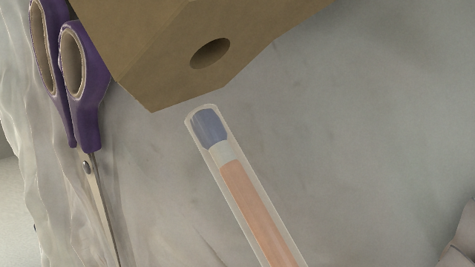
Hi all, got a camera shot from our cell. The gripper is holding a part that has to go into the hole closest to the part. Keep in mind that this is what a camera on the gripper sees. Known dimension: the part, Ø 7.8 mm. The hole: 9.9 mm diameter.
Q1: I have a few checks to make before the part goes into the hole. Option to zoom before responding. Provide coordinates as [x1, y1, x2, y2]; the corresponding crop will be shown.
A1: [60, 10, 310, 260]
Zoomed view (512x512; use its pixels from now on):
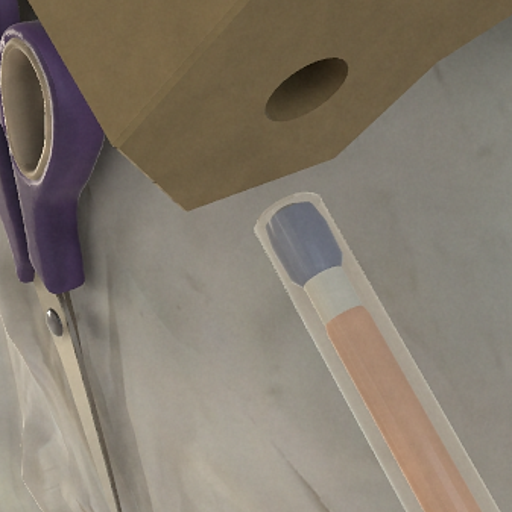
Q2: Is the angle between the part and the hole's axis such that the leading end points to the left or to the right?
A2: Right
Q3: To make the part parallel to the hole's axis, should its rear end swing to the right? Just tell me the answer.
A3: Yes
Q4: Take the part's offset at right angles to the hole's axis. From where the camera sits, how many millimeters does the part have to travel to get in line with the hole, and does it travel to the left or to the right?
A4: 9 mm, to the right
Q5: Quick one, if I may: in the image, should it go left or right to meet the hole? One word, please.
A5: right
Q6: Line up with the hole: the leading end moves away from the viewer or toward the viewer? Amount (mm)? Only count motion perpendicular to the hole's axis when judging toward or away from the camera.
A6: Toward, 4 mm
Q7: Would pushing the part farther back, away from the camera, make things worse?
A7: Yes
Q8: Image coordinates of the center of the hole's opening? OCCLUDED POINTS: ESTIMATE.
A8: (307, 90)
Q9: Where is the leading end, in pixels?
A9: (284, 209)
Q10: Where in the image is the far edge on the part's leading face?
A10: (293, 219)
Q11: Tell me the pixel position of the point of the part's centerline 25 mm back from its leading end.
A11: (403, 421)
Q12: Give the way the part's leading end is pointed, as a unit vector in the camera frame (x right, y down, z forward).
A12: [-0.48, -0.84, 0.26]
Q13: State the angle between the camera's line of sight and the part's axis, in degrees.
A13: 70°
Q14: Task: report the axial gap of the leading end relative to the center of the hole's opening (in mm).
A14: 8 mm
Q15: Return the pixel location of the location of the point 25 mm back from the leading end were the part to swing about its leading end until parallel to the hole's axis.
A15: (414, 415)
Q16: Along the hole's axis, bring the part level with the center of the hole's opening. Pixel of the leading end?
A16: (246, 147)
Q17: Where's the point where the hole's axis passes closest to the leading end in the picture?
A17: (348, 153)
